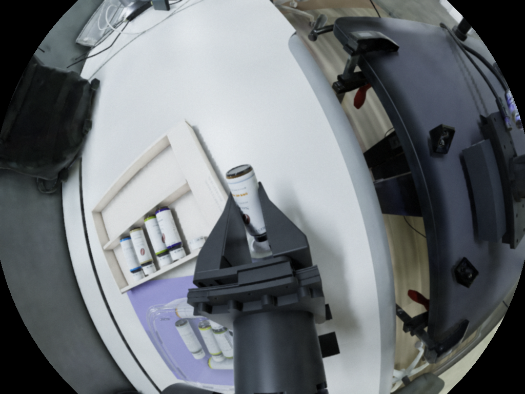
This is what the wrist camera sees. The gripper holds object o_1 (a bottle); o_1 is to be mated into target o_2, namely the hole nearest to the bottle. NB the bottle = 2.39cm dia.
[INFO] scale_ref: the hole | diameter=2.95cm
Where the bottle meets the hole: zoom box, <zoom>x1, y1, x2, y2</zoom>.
<zoom>190, 160, 350, 320</zoom>
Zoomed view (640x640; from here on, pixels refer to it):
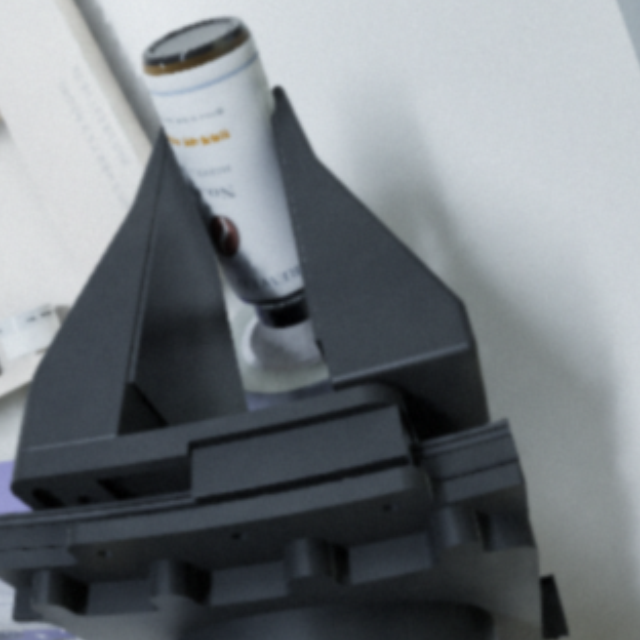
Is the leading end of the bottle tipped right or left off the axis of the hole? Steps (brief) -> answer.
Leading end at (290, 304)
50 mm back along its center line: (222, 122)
If it were straight, that would be at (198, 129)
The difference has a component of 24.5 px right
At about 4.69 px/mm, that's 24.5 / 4.69 = 5.2 mm
Its tail end leans asin(5.2 / 50) = 6° that way, so its leading end points left
Answer: left
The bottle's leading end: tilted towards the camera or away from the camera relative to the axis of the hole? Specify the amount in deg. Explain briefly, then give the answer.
If it were straight, the bottle would be seen about 57° from end-on
It's seen about 54° from end-on
Its tail end leans 57 - 54 = 3° towards the camera, so its leading end points away from the camera
Answer: away, 3°
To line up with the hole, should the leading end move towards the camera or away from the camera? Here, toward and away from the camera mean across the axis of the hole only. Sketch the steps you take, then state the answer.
Leading end at (290, 304), hole at (302, 323)
Gap along the axis ≈ 10.1 mm
Pushed straight in, it lands at (306, 333)
Its miss has a component of 10.7 px towards the camera
Scale that way ≈ 2.27 px/mm
Offset = 10.7 / 2.27 = 4.7 mm
Answer: away
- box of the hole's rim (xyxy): [249, 285, 356, 364]
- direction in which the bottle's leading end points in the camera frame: [0.29, 0.86, 0.41]
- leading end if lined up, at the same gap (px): (286, 294)
